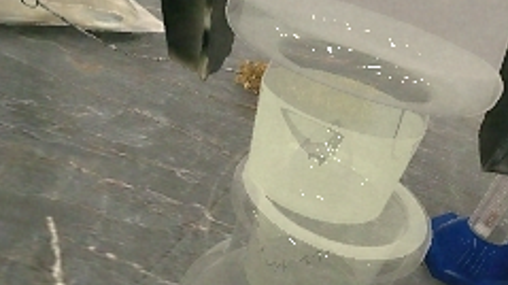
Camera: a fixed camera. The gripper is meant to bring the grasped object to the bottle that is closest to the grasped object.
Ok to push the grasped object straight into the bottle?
Not yet. Swing the grasped object's top 4 deg towards the camera, pivoting on its bottom. Move the grasped object 3.8 mm right and 2.8 mm away from the camera. Then slide it straight in.

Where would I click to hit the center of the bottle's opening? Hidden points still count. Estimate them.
(337, 194)

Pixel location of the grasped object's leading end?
(316, 183)

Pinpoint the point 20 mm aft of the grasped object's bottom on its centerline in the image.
(359, 58)

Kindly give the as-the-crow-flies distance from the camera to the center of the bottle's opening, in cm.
8.2 cm

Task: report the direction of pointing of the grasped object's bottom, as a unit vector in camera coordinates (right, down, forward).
[-0.27, 0.81, 0.52]

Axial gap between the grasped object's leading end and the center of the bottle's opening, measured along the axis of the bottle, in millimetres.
2.1 mm

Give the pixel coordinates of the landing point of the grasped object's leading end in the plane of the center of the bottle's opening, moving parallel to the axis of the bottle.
(312, 193)

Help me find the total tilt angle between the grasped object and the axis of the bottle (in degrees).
4 deg
